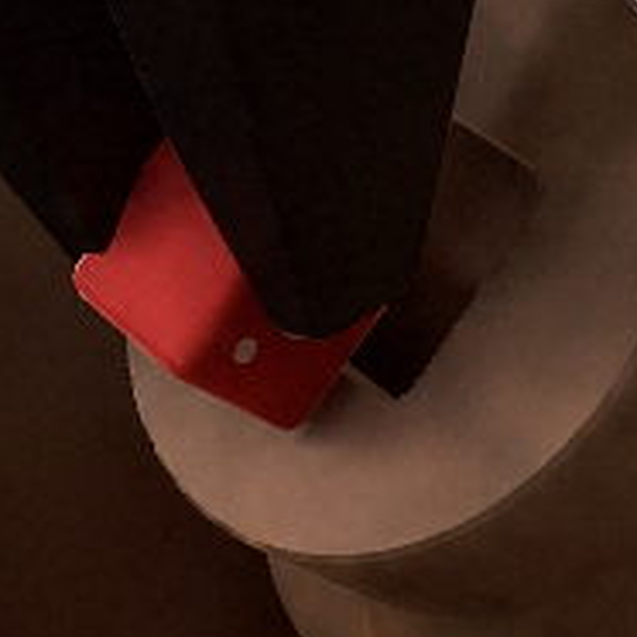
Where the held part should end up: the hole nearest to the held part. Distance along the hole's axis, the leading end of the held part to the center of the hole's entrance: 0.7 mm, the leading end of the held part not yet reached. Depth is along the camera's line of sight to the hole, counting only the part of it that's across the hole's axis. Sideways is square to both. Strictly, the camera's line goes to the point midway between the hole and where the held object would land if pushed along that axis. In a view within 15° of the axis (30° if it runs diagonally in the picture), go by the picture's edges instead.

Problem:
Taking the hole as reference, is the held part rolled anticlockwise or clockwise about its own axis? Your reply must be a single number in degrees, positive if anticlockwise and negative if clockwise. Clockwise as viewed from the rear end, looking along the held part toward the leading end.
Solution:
-2
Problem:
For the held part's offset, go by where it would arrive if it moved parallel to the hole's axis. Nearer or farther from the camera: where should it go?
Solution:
nearer
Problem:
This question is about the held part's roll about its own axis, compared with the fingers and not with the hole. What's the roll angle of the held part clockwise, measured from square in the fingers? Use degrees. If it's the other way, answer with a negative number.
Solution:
20
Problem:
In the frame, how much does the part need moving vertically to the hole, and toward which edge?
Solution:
7.8 mm, toward the top edge
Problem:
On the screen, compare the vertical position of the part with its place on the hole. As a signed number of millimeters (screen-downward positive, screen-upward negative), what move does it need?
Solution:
-7.8 mm
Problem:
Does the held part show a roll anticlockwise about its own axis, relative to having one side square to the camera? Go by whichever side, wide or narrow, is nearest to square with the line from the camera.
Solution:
no
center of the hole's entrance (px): (387, 234)
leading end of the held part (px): (299, 311)
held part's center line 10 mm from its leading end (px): (211, 262)
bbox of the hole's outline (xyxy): [231, 65, 554, 413]
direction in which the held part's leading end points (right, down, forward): [0.52, 0.28, 0.81]
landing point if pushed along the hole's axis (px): (305, 315)
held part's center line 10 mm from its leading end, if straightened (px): (211, 261)
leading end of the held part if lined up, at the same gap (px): (381, 230)
